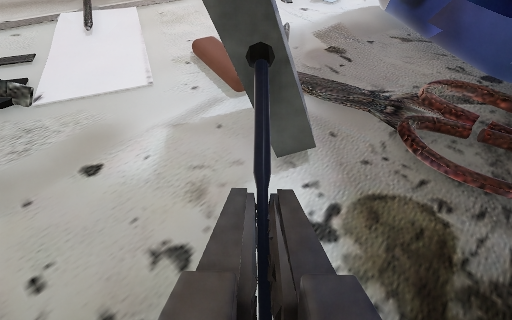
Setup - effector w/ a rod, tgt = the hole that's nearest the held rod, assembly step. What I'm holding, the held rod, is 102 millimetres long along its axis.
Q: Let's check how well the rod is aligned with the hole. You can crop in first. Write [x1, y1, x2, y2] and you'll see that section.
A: [200, 0, 330, 130]
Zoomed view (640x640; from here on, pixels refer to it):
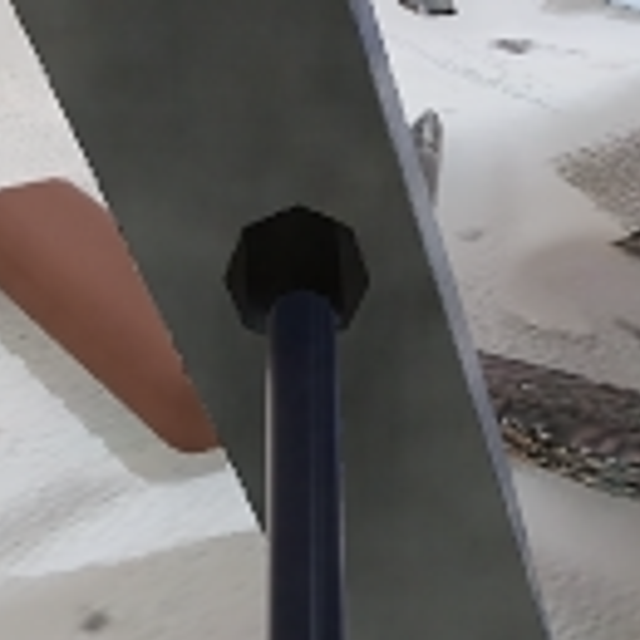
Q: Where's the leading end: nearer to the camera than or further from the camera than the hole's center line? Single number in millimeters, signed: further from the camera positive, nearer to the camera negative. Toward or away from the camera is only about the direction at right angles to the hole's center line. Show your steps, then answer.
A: Leading end at (302, 317), hole at (296, 279)
Gap along the axis ≈ 5.5 mm
Pushed straight in, it lands at (300, 285)
Its miss has a component of 6.4 px further from the camera
Scale that way ≈ 12.44 px/mm
Offset = 6.4 / 12.44 = 0.5 mm
=> +0.5
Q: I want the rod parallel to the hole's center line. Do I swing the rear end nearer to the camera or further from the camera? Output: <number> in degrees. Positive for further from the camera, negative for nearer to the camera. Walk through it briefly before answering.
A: If it were straight, the rod would be seen about 26° from end-on
It's seen about 39° from end-on
Its rear end leans 39 - 26 = 13° further from the camera, so its leading end points nearer to the camera
=> -13
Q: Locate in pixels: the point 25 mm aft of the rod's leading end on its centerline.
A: (306, 570)
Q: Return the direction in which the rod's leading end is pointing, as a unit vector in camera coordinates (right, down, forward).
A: [0.00, -0.85, 0.52]
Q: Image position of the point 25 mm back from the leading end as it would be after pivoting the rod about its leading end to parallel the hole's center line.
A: (310, 501)
